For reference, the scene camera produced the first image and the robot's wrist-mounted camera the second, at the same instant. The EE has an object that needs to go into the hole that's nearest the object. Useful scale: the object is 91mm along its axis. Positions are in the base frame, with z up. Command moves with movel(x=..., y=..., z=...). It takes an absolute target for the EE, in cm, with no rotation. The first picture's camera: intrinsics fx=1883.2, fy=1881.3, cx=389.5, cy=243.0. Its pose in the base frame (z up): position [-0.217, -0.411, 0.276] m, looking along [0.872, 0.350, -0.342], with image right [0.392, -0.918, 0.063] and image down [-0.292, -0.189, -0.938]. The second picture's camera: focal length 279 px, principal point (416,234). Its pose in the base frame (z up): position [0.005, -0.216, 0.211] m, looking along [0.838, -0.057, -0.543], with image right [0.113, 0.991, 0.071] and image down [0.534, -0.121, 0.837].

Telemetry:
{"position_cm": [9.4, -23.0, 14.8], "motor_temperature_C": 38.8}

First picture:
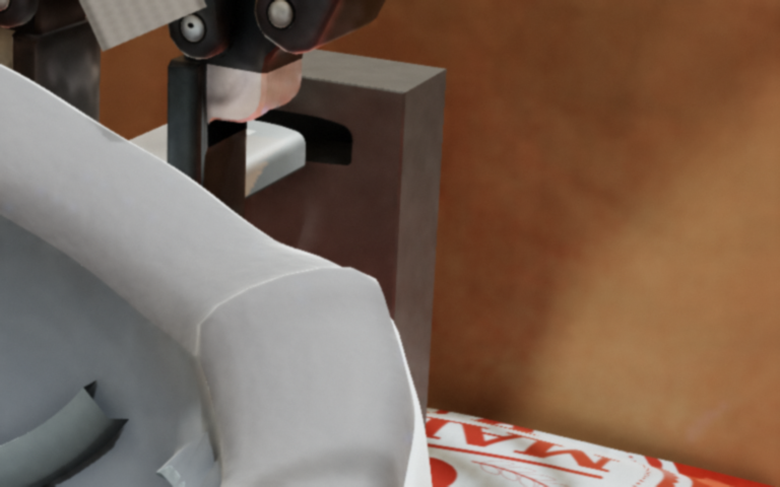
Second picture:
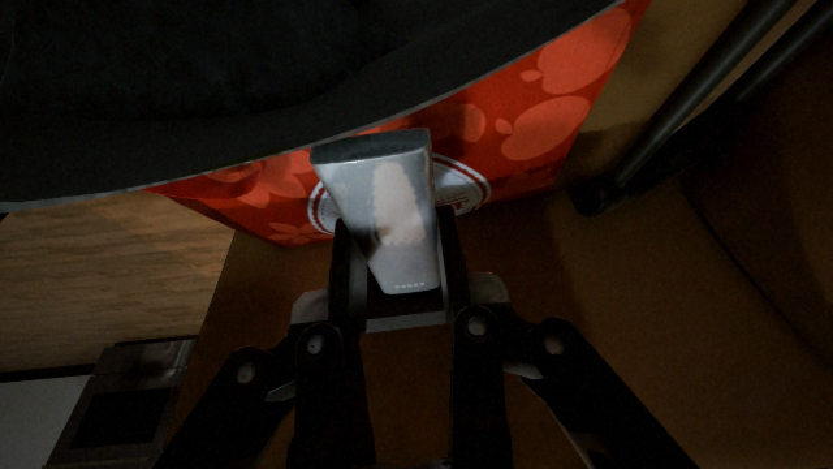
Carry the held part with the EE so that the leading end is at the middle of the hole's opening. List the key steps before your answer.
Now at [9.4, -23.0, 14.8]
Move by [1.0, -0.6, -0.1]
x: 9.4 + 1.0 = 10.4
y: -23.0 - 0.6 = -23.6
z: 14.8 - 0.1 = 14.7
Answer: movel(x=10.4, y=-23.6, z=14.7)

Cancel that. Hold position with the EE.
movel(x=9.4, y=-23.0, z=14.8)
